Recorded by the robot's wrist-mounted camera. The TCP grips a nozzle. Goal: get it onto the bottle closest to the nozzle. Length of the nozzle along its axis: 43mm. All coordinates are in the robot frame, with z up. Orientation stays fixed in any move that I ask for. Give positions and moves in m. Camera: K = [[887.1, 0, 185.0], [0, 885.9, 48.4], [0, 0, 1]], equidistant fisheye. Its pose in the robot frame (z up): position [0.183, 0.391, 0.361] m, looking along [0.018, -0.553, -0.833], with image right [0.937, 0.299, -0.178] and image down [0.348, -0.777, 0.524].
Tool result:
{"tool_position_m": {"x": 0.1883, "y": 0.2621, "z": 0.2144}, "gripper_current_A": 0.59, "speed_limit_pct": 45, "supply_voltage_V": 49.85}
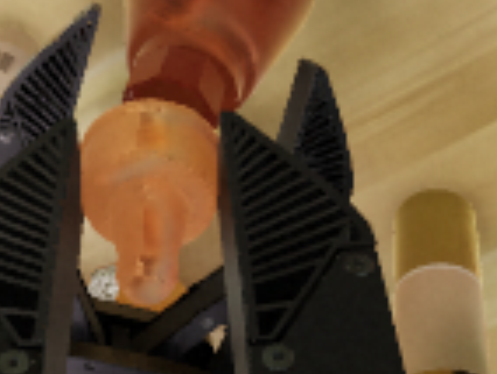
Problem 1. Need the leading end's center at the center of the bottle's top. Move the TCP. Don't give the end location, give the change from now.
{"x": 0.0007, "y": -0.0023, "z": -0.0183}
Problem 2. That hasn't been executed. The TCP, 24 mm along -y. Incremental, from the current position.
{"x": 0.0000, "y": -0.0240, "z": 0.0000}
